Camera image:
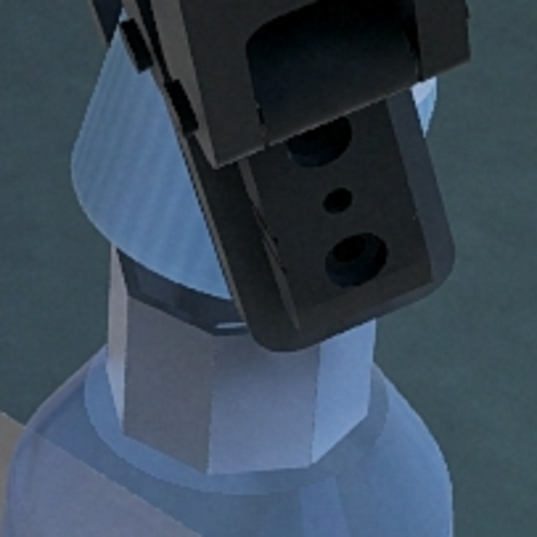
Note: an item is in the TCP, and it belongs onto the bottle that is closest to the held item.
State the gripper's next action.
Swing the item's rear end 12.8° left and 4.0° toward the camera, pivoting on its bottom. Shift the item 2.2 mm right and 1.3 mm away from the camera. Then guide it straight on.

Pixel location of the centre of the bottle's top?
(245, 255)

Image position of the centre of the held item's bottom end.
(227, 211)

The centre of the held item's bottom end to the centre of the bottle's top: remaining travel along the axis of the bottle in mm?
6.5 mm

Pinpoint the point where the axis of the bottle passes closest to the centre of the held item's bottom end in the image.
(249, 205)

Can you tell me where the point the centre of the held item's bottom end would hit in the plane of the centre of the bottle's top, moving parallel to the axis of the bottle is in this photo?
(224, 261)
